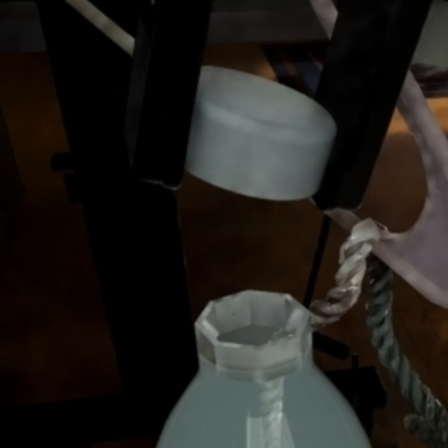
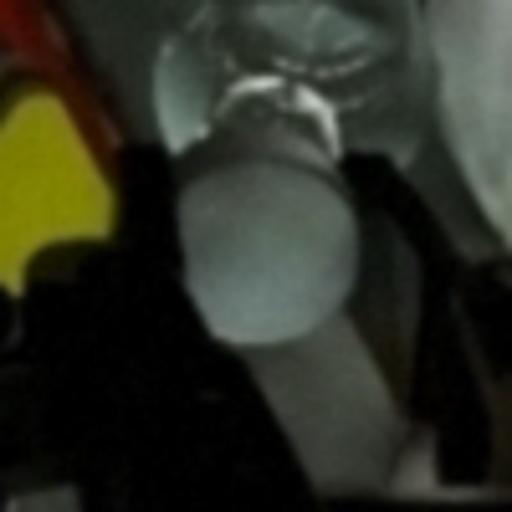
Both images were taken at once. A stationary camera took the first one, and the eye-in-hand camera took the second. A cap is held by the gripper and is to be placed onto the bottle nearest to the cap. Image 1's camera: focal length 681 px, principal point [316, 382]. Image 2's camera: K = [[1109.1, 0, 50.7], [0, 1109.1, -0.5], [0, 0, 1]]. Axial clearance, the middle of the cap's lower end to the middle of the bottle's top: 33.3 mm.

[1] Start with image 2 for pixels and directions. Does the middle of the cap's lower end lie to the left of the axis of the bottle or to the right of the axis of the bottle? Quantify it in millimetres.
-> 0 mm
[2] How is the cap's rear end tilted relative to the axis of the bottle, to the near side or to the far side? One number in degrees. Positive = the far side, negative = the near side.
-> 1.4
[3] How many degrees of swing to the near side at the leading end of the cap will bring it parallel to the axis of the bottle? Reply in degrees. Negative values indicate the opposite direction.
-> -1.4
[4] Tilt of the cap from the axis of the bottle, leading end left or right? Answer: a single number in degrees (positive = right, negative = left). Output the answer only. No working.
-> -18.1
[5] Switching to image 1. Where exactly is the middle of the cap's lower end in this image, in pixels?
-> [242, 162]
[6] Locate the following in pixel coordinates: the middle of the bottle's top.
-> [253, 317]
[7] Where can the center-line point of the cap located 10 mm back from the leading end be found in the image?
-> [255, 107]
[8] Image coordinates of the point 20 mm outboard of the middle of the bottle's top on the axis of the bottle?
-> [245, 229]
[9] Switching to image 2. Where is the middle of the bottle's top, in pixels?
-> [267, 151]
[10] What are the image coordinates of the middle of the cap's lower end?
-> [246, 216]
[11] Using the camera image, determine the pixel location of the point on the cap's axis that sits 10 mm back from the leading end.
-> [258, 248]
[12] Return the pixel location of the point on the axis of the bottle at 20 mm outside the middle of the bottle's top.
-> [254, 186]
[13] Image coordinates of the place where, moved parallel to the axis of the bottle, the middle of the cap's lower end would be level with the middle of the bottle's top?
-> [268, 154]
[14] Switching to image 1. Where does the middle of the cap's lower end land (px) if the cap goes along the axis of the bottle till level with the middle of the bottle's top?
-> [254, 318]
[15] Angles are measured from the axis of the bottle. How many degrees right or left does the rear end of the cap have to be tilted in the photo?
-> 17.9° left.
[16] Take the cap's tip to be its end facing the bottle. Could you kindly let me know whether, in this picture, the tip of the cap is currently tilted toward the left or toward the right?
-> The tip is tilted toward the left.
